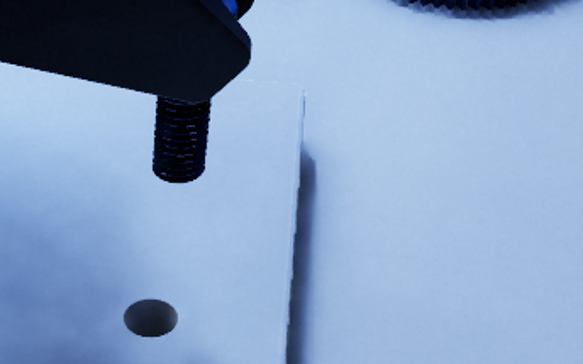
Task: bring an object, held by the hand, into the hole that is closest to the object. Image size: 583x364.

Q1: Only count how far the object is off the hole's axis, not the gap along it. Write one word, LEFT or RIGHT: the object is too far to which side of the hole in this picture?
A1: RIGHT
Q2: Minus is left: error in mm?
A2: 4.1 mm
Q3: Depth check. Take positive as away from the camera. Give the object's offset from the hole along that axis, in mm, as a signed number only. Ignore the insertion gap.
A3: +4.0
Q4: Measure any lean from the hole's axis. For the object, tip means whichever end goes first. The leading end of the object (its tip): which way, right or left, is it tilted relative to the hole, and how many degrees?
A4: Left, 3°
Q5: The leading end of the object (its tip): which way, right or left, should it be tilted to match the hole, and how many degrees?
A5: Right, 3°
